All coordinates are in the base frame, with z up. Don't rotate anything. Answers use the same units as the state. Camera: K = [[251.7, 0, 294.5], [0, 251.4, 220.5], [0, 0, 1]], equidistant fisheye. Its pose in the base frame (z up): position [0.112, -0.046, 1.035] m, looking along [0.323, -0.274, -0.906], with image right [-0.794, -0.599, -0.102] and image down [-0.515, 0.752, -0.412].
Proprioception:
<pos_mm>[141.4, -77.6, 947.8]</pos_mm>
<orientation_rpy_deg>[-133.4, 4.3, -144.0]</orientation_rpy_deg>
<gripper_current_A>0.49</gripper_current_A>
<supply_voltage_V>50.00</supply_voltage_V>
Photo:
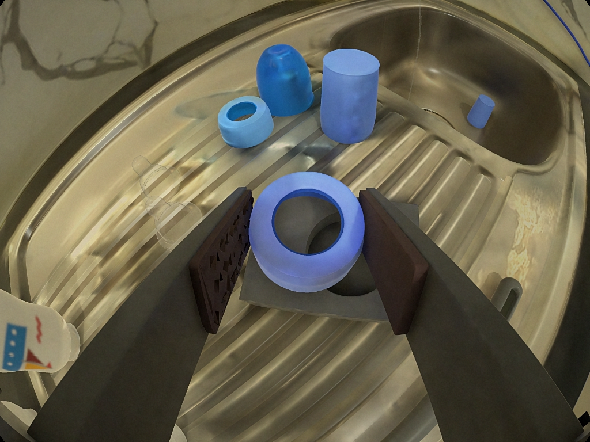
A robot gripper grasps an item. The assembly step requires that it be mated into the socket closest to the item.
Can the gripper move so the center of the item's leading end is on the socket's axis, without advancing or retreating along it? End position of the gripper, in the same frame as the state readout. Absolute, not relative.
[125.0, -90.7, 947.8]
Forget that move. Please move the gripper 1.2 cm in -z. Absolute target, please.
[141.4, -77.6, 935.8]
